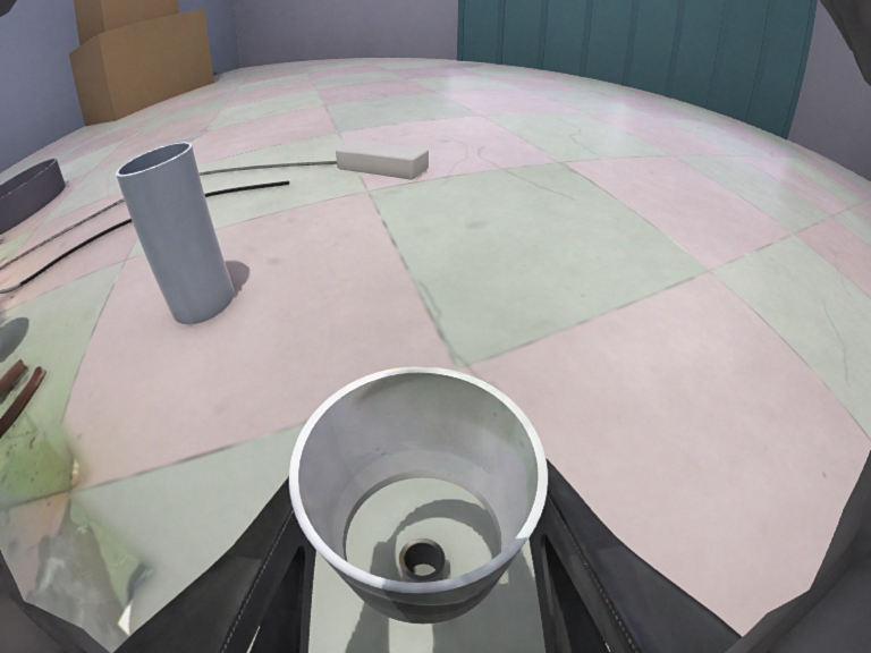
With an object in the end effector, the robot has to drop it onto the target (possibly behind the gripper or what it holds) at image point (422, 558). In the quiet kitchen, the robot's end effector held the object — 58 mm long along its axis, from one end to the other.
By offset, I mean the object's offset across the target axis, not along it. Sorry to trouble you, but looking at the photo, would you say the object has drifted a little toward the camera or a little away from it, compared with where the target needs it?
toward

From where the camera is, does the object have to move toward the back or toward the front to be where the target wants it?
back
